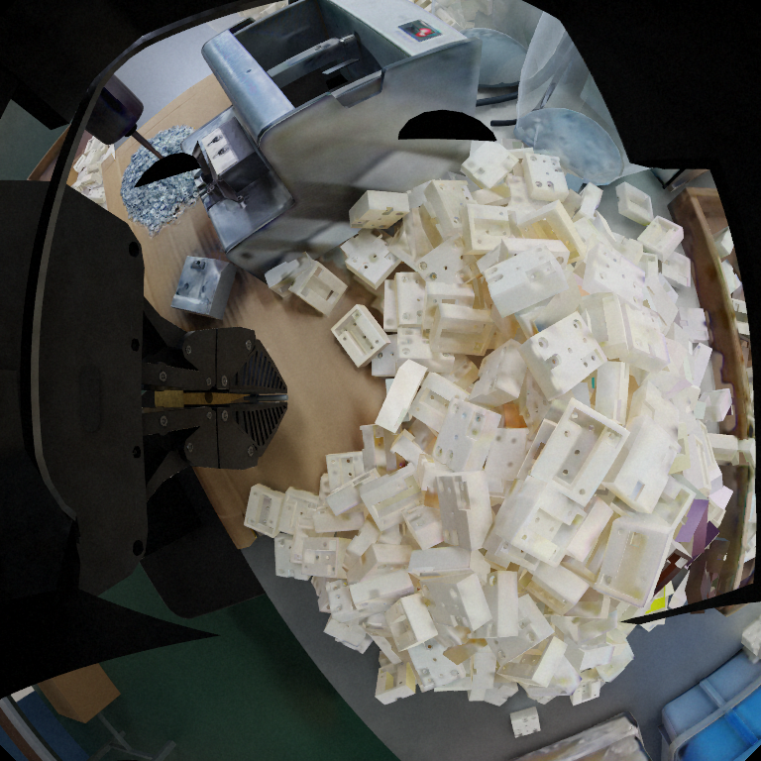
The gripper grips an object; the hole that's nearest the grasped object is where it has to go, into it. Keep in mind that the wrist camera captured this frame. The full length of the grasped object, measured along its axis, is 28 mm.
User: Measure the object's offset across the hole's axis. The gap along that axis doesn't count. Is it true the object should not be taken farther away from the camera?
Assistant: No
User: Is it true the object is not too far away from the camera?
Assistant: Yes
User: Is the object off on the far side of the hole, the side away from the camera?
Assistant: No
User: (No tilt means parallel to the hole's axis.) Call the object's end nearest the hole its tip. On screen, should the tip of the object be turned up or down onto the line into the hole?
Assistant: down
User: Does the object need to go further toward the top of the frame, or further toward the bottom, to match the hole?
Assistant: Further toward the top
